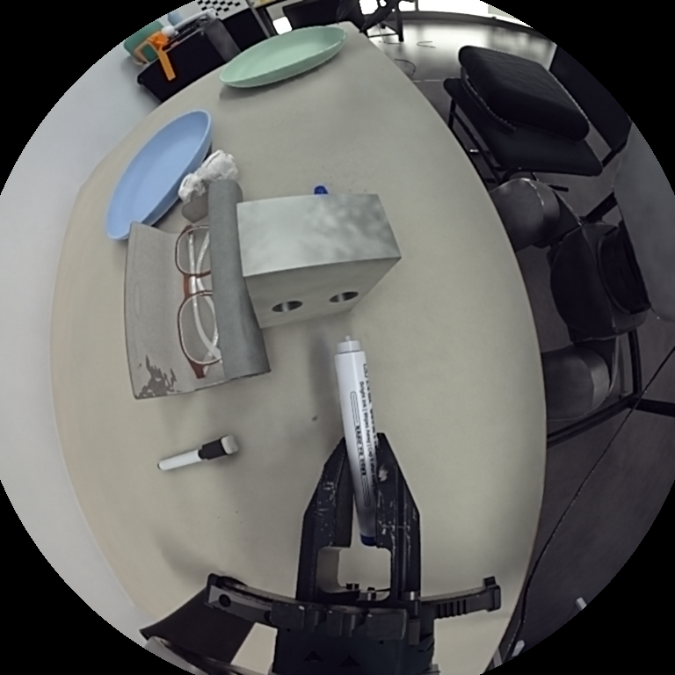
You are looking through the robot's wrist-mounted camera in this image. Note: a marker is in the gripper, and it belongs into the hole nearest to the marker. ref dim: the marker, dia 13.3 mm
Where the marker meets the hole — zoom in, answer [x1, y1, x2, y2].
[230, 240, 460, 470]
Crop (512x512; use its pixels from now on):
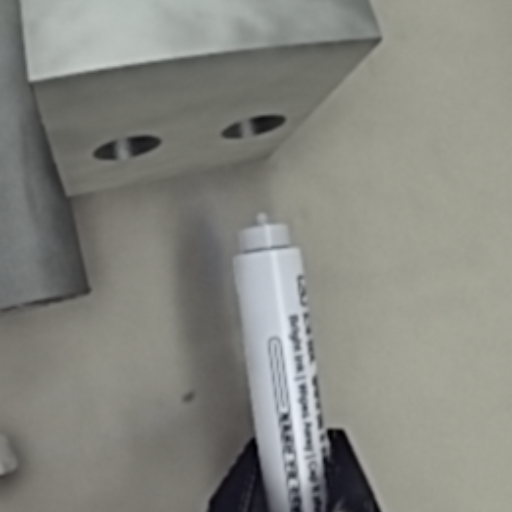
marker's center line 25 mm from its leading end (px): [277, 337]
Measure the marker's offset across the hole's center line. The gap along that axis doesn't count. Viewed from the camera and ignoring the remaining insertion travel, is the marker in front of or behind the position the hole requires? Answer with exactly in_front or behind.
in_front
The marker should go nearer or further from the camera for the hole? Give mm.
Further, 7.2 mm.
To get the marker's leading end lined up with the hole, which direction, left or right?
right
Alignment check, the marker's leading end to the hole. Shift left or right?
right
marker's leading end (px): [260, 213]
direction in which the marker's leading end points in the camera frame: [-0.13, -0.98, 0.15]
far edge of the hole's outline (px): [255, 136]
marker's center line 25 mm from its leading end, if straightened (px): [290, 334]
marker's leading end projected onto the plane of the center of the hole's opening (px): [237, 121]
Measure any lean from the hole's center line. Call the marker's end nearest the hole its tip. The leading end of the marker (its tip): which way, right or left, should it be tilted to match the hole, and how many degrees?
Left, 5.8°
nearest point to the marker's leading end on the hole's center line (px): [275, 214]
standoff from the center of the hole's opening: 19.8 mm
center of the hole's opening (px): [253, 127]
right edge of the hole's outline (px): [286, 119]
